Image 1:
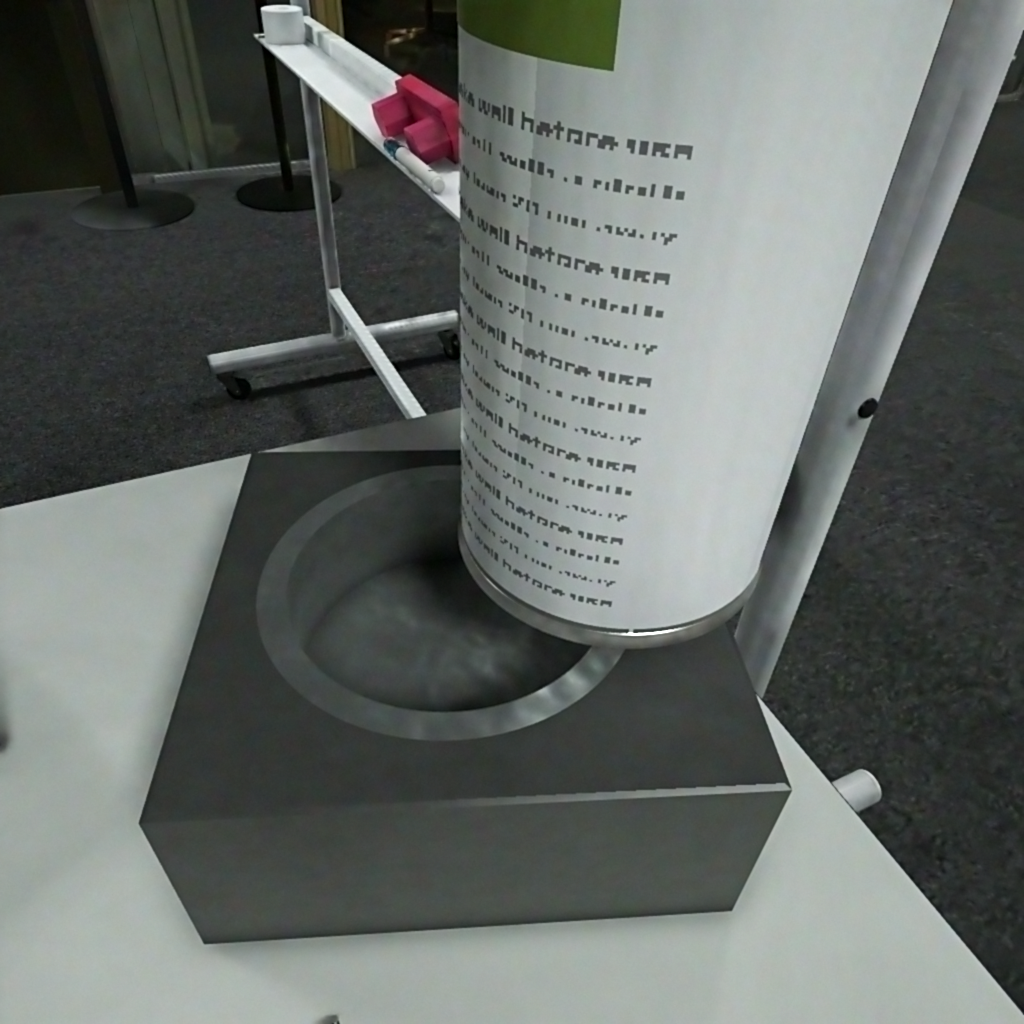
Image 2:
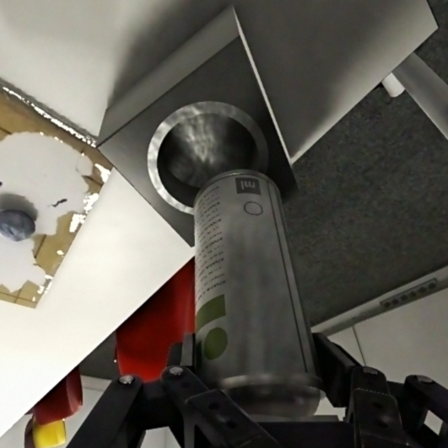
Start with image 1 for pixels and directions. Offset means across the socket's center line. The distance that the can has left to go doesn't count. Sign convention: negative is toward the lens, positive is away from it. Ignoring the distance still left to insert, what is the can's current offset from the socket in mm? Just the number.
8.7
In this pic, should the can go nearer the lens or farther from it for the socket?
Nearer
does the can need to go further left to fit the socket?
yes
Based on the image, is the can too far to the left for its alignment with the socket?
No
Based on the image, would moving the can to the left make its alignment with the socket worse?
No
